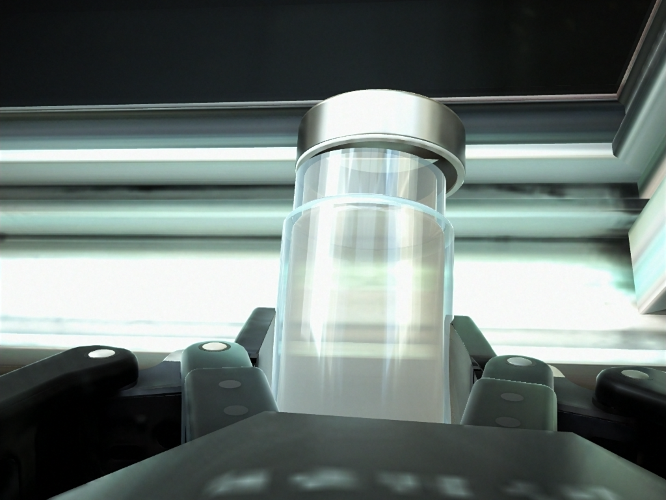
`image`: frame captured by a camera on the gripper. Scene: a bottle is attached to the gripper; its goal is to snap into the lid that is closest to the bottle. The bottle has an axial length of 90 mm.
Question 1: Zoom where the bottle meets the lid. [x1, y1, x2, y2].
[200, 80, 600, 480]
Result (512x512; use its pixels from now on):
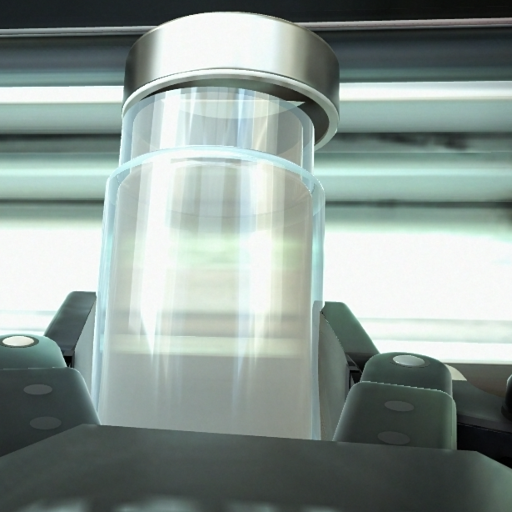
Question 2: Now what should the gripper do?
Move the bottle 2 mm right and 2 mm farther from the camera. Then guide it straight in.
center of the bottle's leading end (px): (217, 130)
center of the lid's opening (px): (229, 124)
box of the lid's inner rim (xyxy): [131, 77, 329, 163]
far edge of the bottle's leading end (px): (216, 166)
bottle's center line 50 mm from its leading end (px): (206, 379)
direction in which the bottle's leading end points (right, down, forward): [0.06, -0.94, 0.33]
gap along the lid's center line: 2 mm
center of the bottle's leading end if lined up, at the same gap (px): (228, 134)
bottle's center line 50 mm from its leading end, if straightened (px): (207, 378)
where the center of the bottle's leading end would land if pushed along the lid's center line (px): (218, 120)
